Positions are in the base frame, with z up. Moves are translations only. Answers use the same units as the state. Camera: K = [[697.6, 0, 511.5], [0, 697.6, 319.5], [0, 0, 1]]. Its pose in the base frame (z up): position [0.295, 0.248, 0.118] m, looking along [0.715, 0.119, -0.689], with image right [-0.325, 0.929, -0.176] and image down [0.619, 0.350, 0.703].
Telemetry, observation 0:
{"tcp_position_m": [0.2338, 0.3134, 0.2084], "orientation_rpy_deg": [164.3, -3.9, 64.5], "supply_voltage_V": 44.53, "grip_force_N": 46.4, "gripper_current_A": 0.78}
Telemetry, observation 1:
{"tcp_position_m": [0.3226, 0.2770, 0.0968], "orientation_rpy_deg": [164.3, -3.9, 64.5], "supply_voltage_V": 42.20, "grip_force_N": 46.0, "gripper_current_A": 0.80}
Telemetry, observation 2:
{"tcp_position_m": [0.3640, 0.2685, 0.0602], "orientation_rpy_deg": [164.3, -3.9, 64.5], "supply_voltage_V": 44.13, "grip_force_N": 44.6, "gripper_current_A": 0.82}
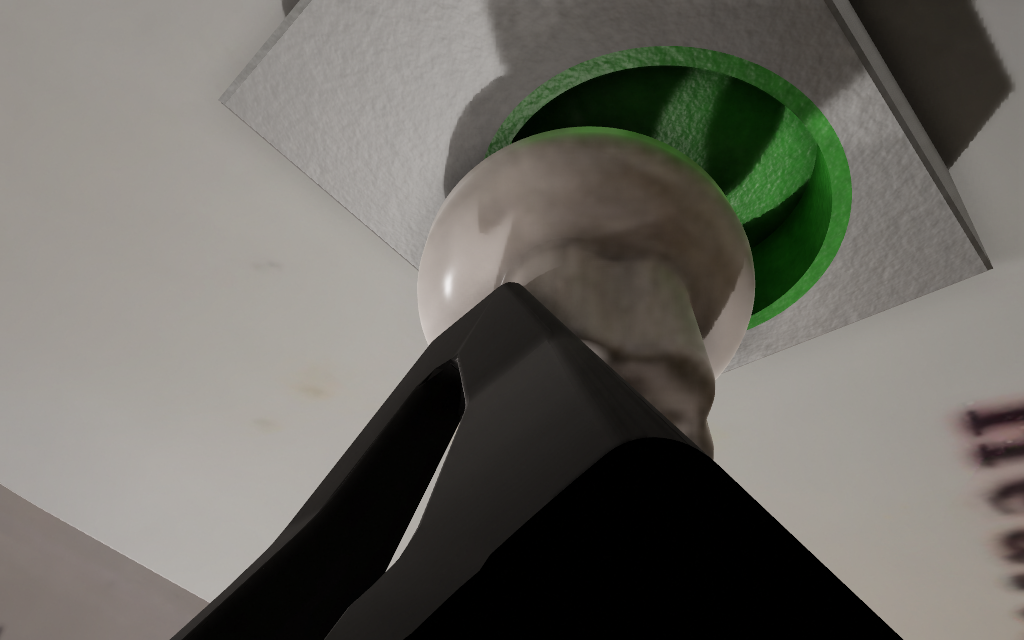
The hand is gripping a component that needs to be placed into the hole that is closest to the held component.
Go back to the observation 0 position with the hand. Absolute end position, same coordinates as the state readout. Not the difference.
[0.2338, 0.3134, 0.2084]
